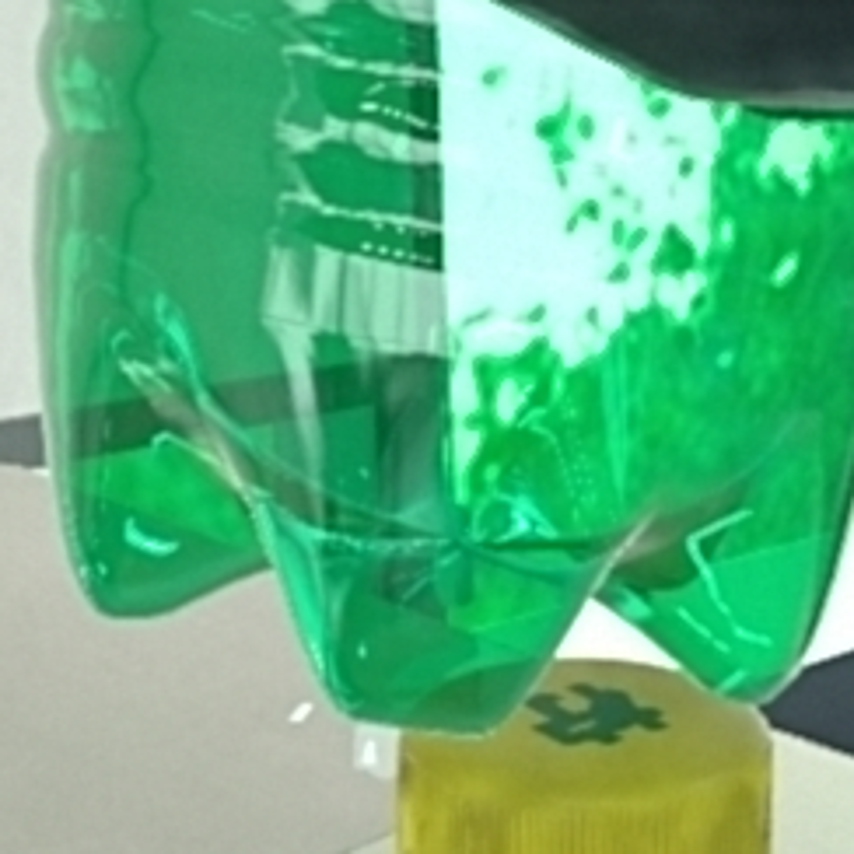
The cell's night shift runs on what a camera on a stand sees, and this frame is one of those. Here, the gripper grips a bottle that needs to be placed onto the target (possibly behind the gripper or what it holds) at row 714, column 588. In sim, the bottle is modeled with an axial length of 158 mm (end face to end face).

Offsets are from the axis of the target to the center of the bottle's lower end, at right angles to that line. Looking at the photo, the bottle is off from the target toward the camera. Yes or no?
No
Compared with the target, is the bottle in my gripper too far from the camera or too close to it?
It's too far from the camera.
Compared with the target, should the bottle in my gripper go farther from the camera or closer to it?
It should go closer to the camera.
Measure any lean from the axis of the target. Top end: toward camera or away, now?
away
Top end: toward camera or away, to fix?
toward
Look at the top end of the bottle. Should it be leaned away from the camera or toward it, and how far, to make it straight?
Toward the camera, 3 degrees
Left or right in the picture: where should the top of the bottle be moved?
Left
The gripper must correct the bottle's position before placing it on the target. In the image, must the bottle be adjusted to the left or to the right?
To the right
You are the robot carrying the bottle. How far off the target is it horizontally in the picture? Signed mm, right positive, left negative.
-10.4 mm
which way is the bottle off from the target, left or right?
left
